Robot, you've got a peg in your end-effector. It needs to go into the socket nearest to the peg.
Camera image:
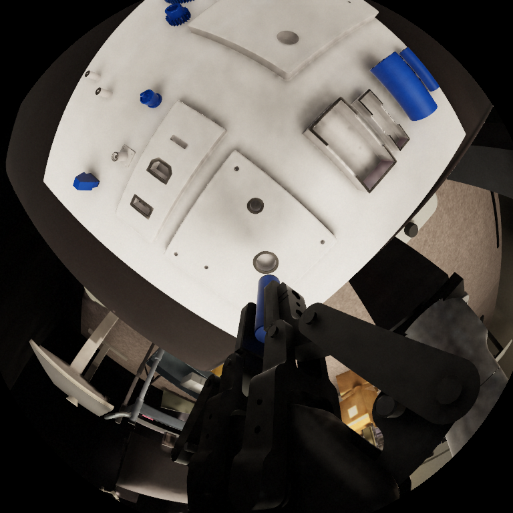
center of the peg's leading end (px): [269, 283]
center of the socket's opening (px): [266, 262]
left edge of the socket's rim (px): [255, 263]
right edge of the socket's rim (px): [276, 262]
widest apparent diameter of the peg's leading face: 22 px
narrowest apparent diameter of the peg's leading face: 18 px
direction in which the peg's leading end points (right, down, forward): [0.05, -0.44, 0.90]
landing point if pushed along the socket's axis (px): [268, 265]
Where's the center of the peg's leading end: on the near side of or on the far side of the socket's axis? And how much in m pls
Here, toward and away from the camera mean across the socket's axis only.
0.0023 m to the far side
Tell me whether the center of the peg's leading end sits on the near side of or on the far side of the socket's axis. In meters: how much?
0.0023 m to the far side
